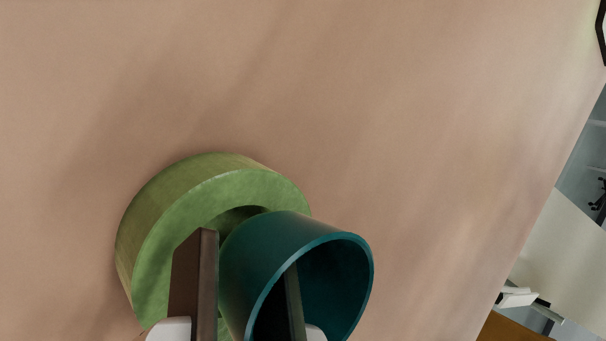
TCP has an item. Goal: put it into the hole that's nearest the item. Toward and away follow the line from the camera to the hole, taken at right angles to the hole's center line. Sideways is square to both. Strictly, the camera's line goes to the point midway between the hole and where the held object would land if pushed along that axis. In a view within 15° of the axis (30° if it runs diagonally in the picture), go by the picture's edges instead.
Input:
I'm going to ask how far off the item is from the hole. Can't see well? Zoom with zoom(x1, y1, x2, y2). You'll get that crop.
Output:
zoom(140, 101, 380, 341)
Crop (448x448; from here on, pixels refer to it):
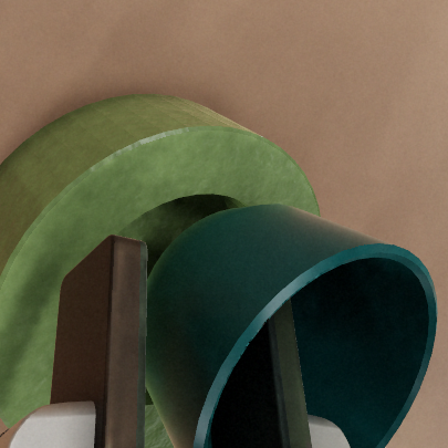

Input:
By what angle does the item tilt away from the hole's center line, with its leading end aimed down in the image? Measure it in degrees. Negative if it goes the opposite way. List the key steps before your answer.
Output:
Leading end at (220, 287)
30 mm back along its center line: (291, 351)
If it were straight, that would be at (290, 351)
The difference has a component of 0.1 px up in the image
At about 4.67 px/mm, that's 0.1 / 4.67 = 0.0 mm
Its rear end leans asin(0.0 / 30) = 0° that way
Answer: 0

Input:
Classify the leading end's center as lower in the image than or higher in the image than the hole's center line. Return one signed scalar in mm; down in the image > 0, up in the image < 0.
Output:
-8.9
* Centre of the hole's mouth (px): (183, 301)
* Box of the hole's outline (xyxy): [67, 194, 276, 406]
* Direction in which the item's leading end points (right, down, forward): [-0.62, -0.29, 0.73]
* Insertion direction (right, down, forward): [-0.62, -0.29, 0.73]
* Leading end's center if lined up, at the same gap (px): (196, 315)
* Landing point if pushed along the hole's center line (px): (206, 274)
